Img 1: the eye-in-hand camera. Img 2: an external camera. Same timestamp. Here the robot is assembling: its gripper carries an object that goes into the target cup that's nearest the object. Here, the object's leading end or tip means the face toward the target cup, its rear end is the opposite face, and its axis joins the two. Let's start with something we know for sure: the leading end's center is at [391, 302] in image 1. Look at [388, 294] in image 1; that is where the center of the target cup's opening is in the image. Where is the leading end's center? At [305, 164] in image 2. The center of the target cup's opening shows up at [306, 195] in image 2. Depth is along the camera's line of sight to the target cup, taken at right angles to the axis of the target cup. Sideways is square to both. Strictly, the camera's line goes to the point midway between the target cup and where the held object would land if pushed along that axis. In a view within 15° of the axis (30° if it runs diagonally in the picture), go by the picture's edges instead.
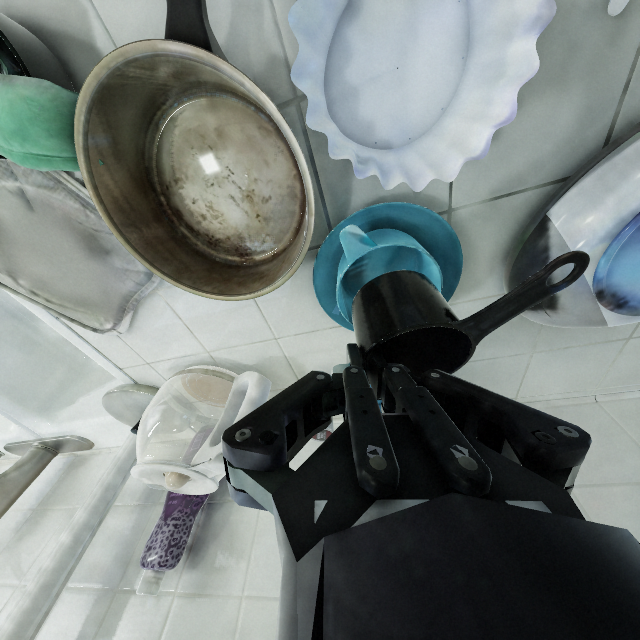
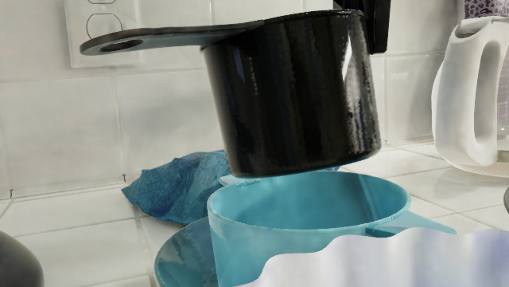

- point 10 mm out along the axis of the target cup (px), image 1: [390, 300]
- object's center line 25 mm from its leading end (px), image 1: [400, 324]
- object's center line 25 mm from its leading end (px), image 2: [295, 111]
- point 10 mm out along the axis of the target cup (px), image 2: [305, 174]
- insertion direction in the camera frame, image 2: [0.06, 0.98, 0.17]
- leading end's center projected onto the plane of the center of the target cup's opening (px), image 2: [306, 195]
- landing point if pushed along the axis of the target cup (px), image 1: [388, 293]
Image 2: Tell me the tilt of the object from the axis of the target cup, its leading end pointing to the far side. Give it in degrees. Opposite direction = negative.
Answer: -7
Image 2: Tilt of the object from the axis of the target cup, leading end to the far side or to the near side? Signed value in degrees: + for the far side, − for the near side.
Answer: -7
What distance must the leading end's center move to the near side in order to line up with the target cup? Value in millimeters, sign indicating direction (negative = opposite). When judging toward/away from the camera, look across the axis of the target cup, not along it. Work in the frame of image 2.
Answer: -1.2
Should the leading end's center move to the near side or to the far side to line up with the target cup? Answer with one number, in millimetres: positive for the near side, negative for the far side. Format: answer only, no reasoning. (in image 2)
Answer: -1.2
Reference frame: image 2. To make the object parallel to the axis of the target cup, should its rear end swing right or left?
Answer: right
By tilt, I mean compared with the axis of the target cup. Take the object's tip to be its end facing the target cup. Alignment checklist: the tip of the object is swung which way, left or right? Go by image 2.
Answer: right
